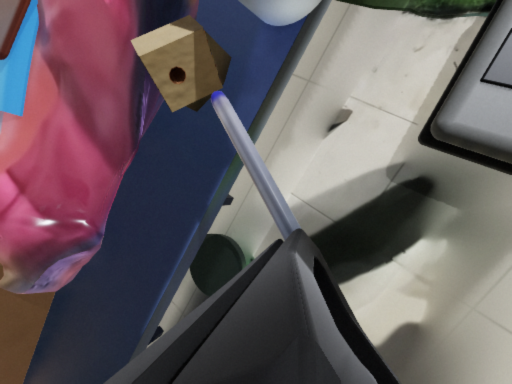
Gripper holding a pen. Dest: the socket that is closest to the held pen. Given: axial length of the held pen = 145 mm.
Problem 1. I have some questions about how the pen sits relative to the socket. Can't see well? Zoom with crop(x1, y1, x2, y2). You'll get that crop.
crop(130, 20, 260, 150)
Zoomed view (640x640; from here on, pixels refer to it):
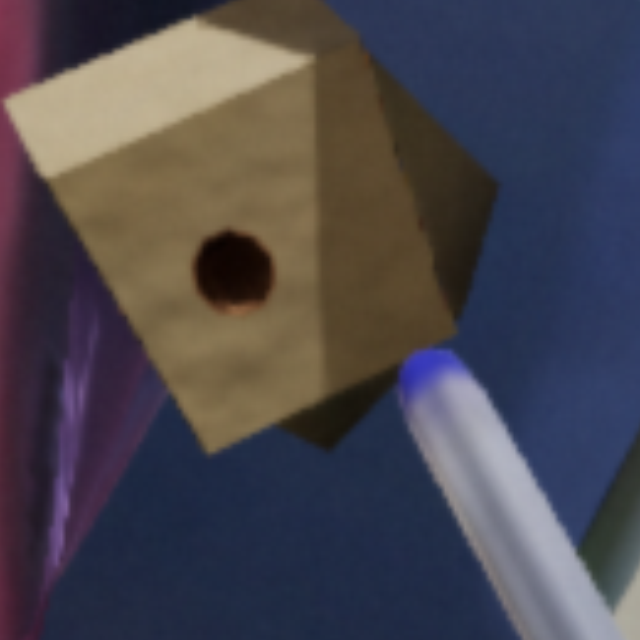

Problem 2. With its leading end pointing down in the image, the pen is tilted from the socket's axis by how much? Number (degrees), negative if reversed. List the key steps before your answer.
Leading end at (424, 368)
30 mm back along its center line: (546, 589)
If it were straight, that would be at (544, 517)
The difference has a component of 82.6 px down in the image
At about 8.4 px/mm, that's 82.6 / 8.4 = 9.8 mm
Its back end leans asin(9.8 / 30) = 19° that way, so its leading end points up in the image
So: -19

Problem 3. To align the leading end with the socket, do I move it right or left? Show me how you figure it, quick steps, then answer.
Leading end at (424, 368), socket at (234, 273)
Gap along the axis ≈ 35.3 mm
Pushed straight in, it lands at (318, 237)
Its miss has a component of 89.8 px right
Scale that way ≈ 7.99 px/mm
Offset = 89.8 / 7.99 = 11.2 mm
So: Left
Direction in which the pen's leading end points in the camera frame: [-0.46, -0.85, 0.25]
